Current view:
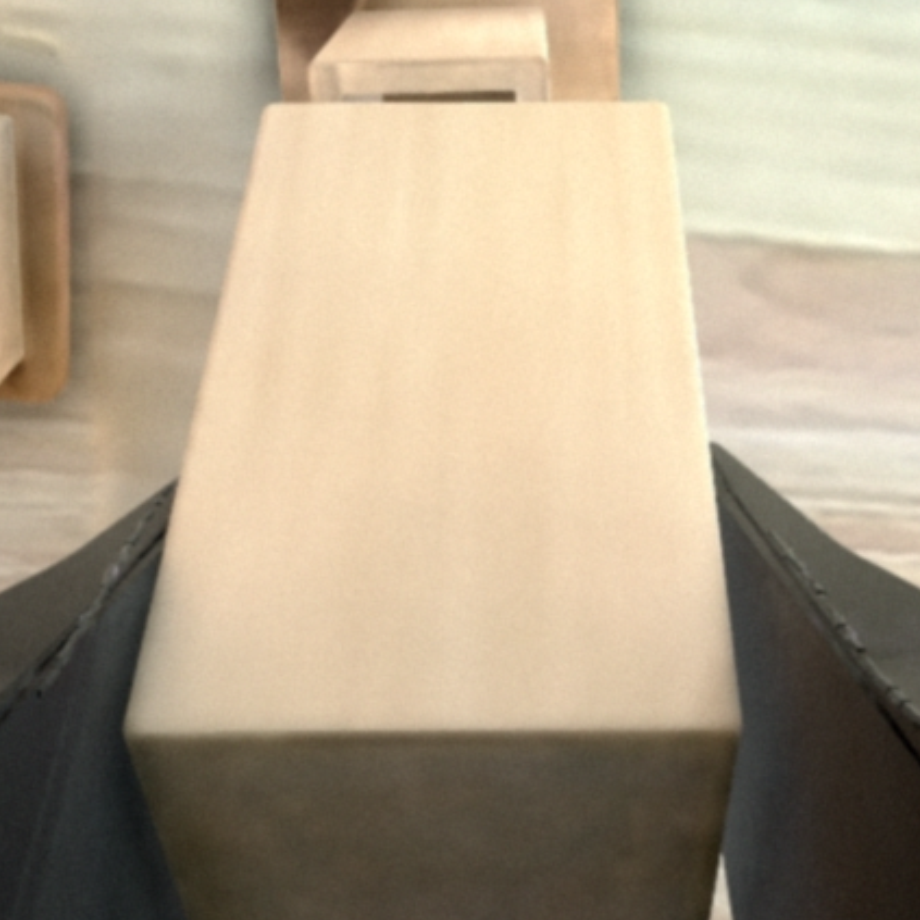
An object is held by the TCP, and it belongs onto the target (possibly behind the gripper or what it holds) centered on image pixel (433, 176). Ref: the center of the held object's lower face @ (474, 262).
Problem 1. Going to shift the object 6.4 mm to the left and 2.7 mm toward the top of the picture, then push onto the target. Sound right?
Not yet. Tilt the object's rear end 22° toward the top of the picture, pivoting on its leading end. Then make that move, and slide it straight on.
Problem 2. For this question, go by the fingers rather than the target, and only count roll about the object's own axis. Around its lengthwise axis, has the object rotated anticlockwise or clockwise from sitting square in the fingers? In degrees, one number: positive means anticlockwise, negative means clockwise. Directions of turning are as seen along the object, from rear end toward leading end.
1
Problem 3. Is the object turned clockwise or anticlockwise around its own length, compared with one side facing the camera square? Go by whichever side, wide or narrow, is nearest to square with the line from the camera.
Anticlockwise
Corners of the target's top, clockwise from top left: (304, 60), (550, 53), (555, 285), (322, 291)
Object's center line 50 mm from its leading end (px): (458, 612)
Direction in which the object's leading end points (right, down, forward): [0.00, -0.69, 0.73]
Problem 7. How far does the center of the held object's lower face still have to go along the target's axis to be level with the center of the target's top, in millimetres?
Can't tell exactly when looking along the axis: roughly 16 to 38 mm. A look from the side would settle it.
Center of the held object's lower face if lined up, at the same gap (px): (417, 239)
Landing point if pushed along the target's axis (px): (481, 196)
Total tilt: 22°
